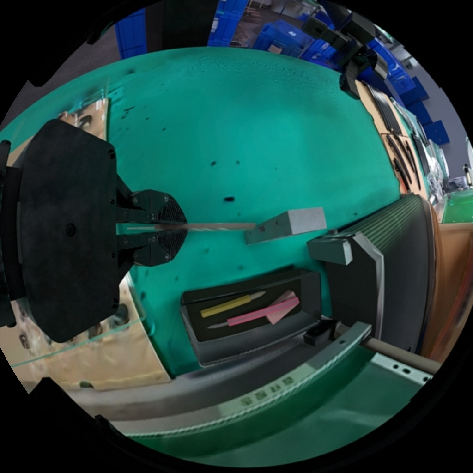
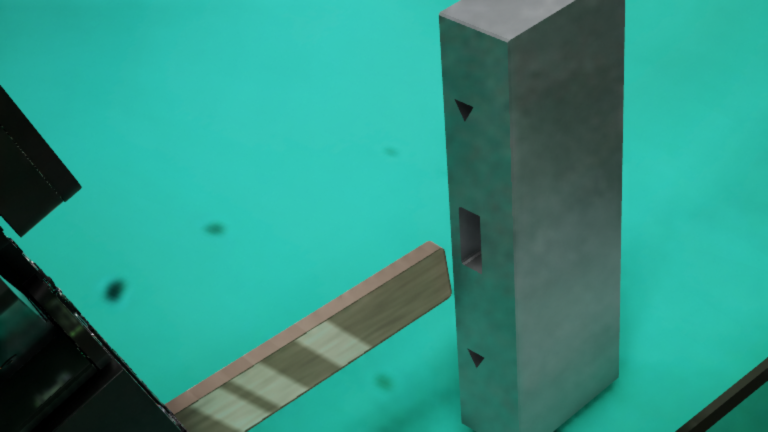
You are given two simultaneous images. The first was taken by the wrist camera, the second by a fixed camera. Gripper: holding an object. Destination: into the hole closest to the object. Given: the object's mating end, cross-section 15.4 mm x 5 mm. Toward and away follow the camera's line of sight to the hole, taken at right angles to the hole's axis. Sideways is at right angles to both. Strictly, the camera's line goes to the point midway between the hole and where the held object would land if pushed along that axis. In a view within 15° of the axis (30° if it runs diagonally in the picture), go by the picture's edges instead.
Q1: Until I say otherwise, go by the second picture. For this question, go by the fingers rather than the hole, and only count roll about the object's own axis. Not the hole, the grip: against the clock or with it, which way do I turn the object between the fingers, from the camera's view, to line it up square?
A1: with

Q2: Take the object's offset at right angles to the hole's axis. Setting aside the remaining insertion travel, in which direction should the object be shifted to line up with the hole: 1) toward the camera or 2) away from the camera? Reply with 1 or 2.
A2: 1

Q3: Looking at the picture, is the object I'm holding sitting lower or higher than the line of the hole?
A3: lower

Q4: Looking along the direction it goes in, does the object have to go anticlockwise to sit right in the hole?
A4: No

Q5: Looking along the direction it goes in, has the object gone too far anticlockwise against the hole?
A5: Yes

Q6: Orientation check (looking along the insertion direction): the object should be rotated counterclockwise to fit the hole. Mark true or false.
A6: False

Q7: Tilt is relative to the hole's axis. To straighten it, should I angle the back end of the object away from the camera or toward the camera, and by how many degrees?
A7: Toward the camera, 9.4 degrees

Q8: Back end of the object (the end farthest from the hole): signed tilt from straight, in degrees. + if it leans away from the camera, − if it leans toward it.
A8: 9.4°
